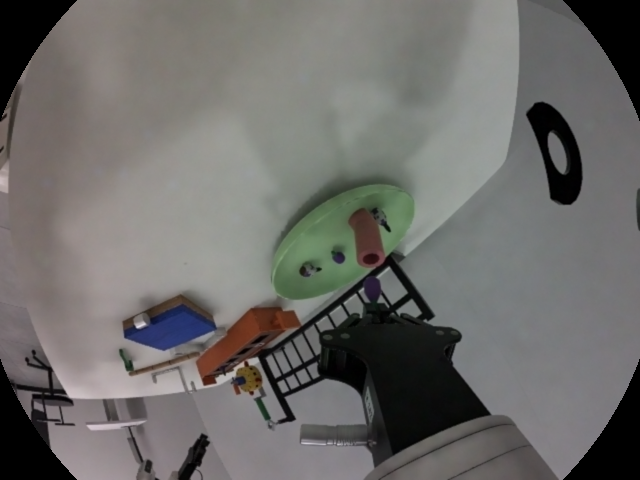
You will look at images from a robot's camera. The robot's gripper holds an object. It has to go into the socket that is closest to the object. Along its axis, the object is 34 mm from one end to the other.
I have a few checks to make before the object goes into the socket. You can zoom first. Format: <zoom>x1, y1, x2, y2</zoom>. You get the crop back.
<zoom>330, 230, 430, 330</zoom>
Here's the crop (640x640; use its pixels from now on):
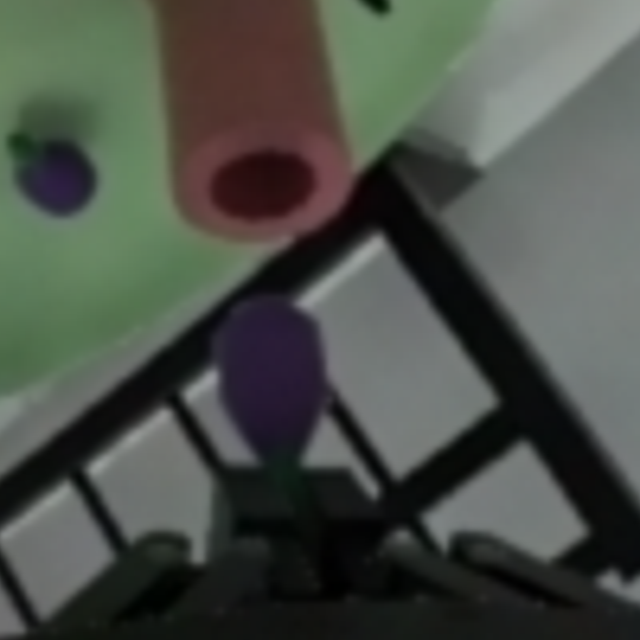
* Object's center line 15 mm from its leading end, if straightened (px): (277, 408)
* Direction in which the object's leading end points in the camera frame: [0.04, -0.71, 0.70]
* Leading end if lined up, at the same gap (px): (283, 336)
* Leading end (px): (266, 317)
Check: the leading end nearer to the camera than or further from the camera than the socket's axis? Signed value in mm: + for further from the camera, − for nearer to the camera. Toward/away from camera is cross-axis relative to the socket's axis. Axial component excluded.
-5
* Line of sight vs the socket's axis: 51°
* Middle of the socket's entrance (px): (263, 186)
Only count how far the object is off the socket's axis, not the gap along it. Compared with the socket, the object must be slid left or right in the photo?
Right
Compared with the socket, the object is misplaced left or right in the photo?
Left
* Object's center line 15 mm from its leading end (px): (276, 408)
